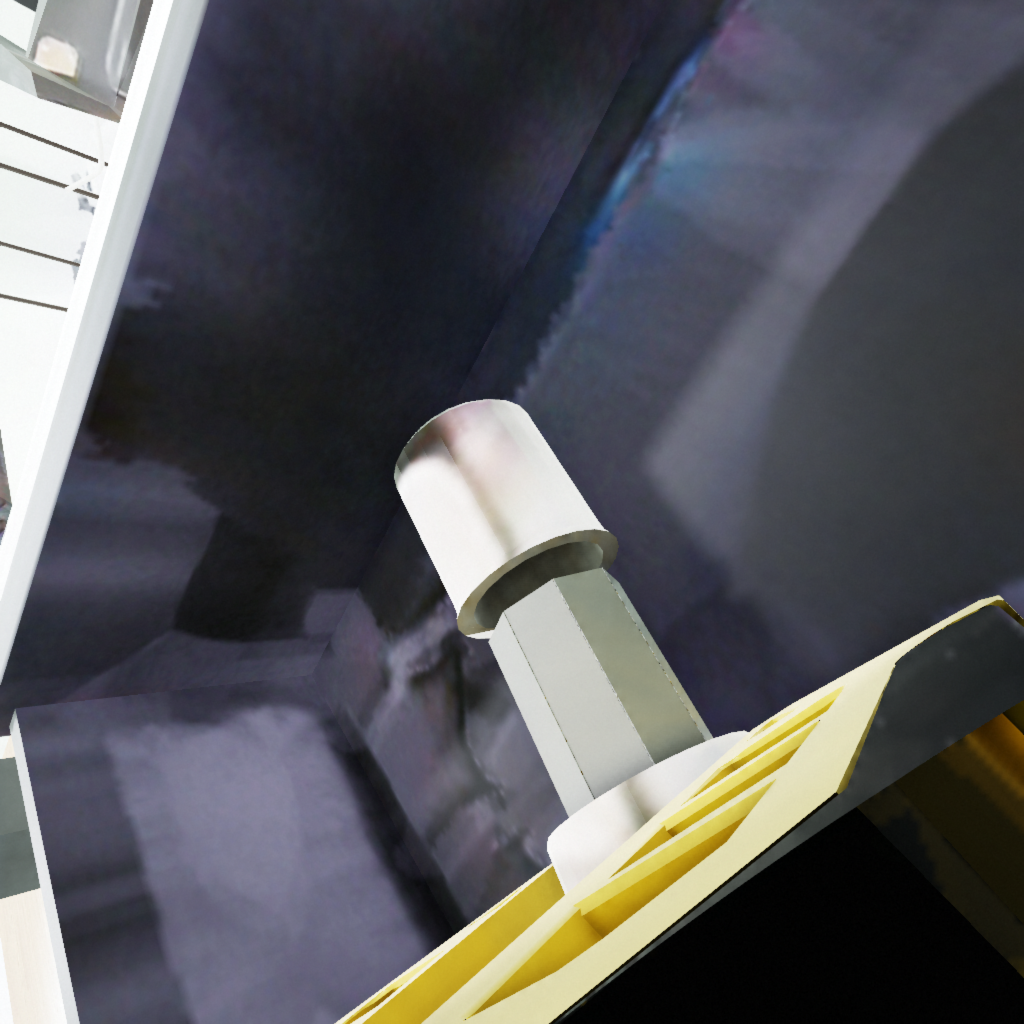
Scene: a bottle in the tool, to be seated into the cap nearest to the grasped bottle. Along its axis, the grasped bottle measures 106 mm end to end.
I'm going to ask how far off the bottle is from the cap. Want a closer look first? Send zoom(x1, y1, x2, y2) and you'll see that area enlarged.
zoom(320, 460, 740, 880)
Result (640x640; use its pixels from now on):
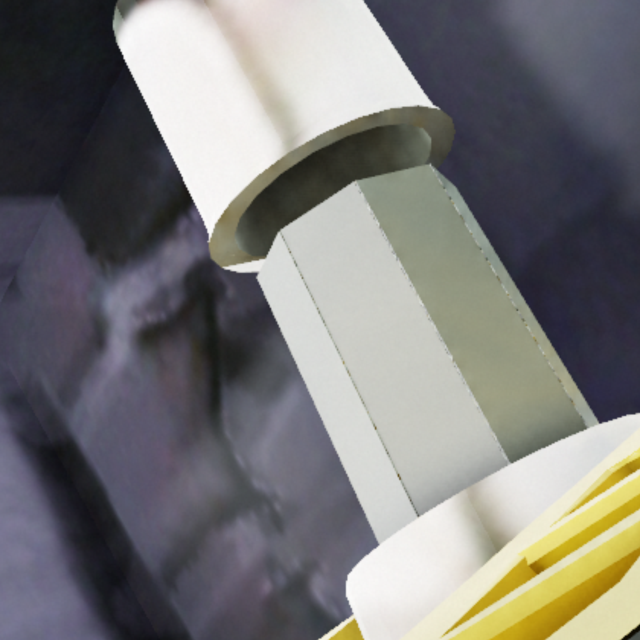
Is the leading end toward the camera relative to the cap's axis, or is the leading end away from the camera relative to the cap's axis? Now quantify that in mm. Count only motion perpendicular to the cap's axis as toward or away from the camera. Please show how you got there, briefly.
Leading end at (357, 230), cap at (335, 193)
Gap along the axis ≈ 5.5 mm
Pushed straight in, it lands at (325, 175)
Its miss has a component of 21.0 px toward the camera
Scale that way ≈ 4.7 px/mm
Offset = 21.0 / 4.7 = 4.5 mm
Final answer: toward, 4.5 mm
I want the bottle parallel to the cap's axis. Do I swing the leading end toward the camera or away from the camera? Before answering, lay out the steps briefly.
If it were straight, the bottle would be seen about 70° from end-on
It's seen about 67° from end-on
Its back end leans 70 - 67 = 3° toward the camera, so its leading end points away from the camera
Final answer: toward
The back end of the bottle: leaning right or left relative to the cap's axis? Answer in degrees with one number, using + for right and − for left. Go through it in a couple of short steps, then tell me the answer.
Leading end at (357, 230)
20 mm back along its center line: (485, 468)
If it were straight, that would be at (492, 466)
The difference has a component of 7.4 px left
At about 14.43 px/mm, that's 7.4 / 14.43 = 0.5 mm
Its back end leans asin(0.5 / 20) = 1° that way, so its leading end points right
Final answer: -1
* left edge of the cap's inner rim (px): (239, 249)
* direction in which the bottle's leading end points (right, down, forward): [-0.41, -0.74, 0.53]
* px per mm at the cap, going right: 11.7
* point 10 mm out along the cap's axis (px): (392, 293)
